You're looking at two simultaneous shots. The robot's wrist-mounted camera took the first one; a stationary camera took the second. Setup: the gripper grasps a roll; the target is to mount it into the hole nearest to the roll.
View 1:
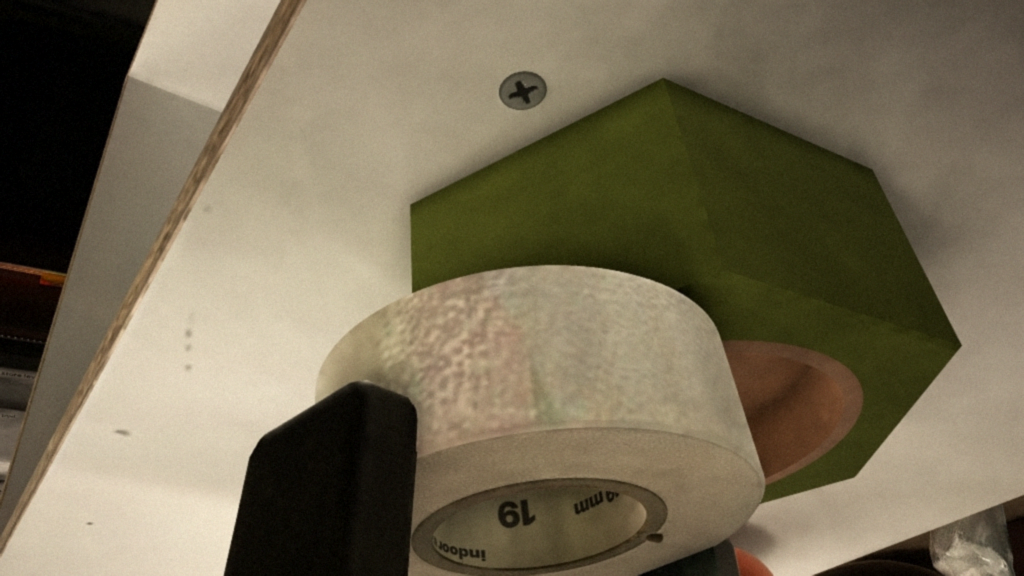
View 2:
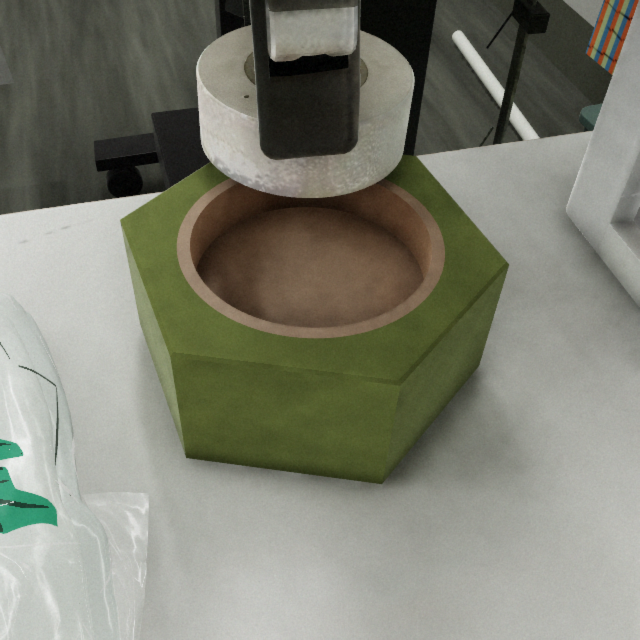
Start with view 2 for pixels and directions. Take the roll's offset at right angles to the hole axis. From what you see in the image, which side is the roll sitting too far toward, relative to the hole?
The left

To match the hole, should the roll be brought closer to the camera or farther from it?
Closer
